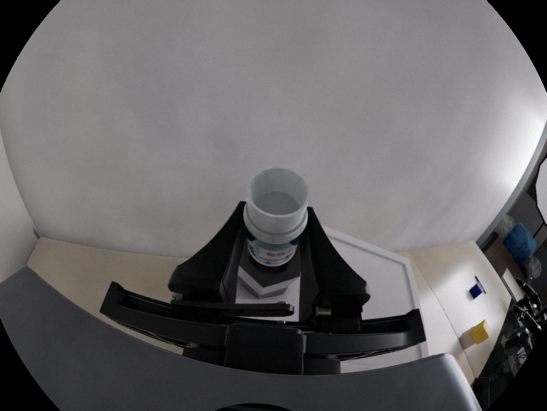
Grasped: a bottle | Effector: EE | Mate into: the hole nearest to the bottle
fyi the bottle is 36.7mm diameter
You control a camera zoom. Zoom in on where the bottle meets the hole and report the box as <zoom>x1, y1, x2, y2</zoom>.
<zoom>180, 190, 320, 330</zoom>
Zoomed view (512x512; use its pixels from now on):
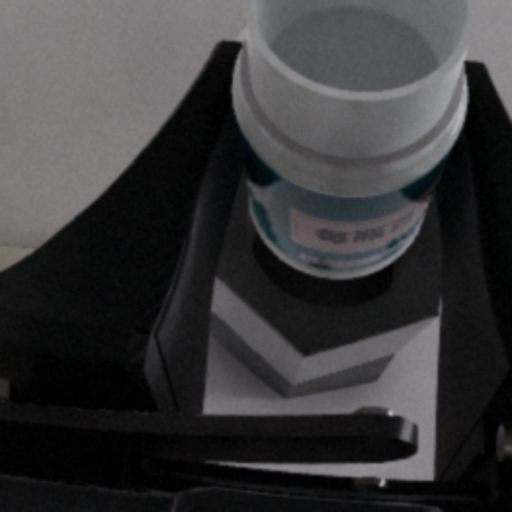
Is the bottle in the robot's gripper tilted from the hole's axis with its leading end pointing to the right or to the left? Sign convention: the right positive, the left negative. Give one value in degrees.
3
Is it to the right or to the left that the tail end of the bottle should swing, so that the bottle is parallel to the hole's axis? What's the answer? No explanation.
right
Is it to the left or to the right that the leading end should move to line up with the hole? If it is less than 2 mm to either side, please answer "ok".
ok
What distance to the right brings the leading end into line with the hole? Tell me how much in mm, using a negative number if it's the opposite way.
1.0
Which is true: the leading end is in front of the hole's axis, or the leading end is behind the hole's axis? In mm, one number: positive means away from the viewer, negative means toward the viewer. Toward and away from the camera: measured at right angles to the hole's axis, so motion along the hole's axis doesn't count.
-2.6
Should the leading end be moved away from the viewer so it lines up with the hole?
yes
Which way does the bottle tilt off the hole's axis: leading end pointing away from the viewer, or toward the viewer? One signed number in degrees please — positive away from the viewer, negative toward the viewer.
-1
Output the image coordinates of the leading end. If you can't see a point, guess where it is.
(337, 197)
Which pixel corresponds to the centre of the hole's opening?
(334, 222)
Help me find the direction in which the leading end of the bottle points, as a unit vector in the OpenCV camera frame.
[-0.05, 0.54, 0.84]
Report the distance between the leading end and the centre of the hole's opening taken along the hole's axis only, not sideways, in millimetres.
22.9
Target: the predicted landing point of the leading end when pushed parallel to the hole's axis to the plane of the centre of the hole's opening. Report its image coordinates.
(327, 231)
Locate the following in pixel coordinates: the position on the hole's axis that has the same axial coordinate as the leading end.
(344, 188)
